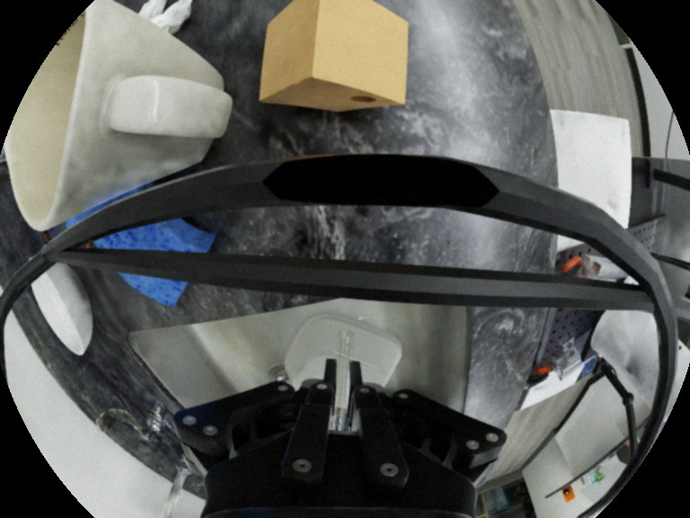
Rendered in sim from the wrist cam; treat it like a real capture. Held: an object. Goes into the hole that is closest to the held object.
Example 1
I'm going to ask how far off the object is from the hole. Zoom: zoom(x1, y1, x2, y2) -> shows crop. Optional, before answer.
zoom(210, 30, 600, 420)
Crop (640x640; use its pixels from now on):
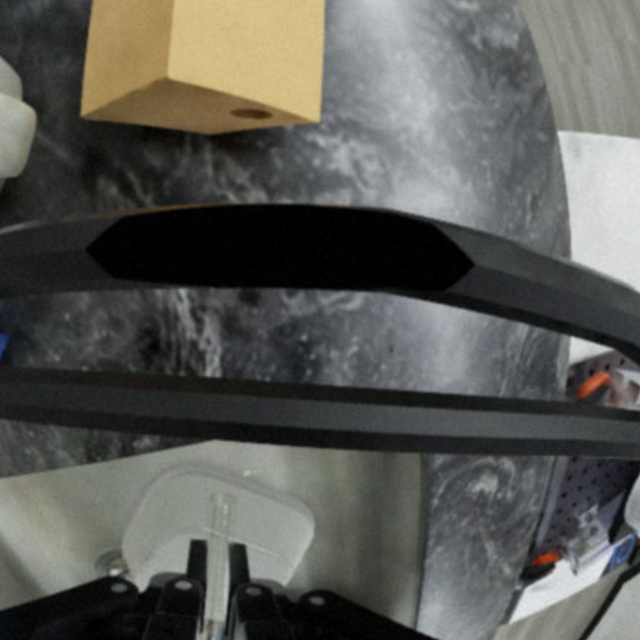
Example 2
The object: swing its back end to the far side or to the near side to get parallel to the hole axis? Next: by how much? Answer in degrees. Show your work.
If it were straight, the object would be seen about 131° from end-on
It's seen about 118° from end-on
Its back end leans 131 - 118 = 13° to the near side, so its leading end points to the far side
=> 13° to the far side
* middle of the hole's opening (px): (251, 114)
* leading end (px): (223, 498)
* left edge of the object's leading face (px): (209, 497)
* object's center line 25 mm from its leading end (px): (218, 553)
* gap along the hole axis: 124.8 mm
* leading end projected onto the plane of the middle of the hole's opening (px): (253, 117)
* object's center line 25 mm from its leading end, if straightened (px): (219, 544)
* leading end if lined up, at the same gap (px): (221, 505)
